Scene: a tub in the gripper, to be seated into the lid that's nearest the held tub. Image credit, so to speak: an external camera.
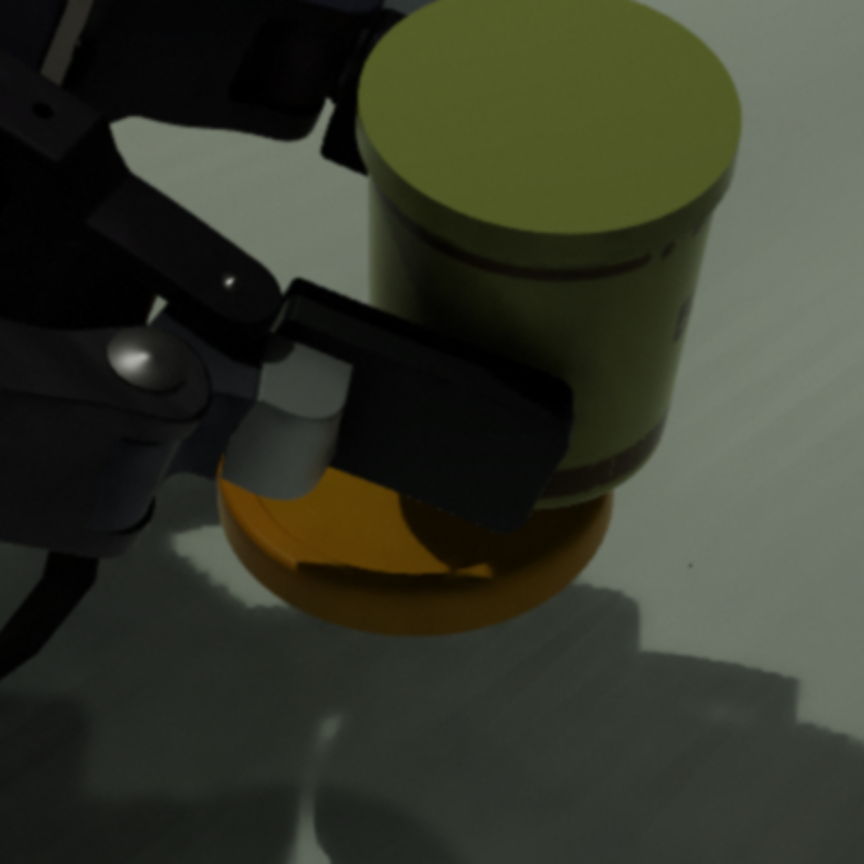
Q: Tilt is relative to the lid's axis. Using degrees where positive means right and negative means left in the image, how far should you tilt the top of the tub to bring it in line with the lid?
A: -4°
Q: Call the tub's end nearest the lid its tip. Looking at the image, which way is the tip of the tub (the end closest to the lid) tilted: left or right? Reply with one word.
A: left
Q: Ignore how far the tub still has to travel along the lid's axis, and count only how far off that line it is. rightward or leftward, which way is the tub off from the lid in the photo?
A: rightward
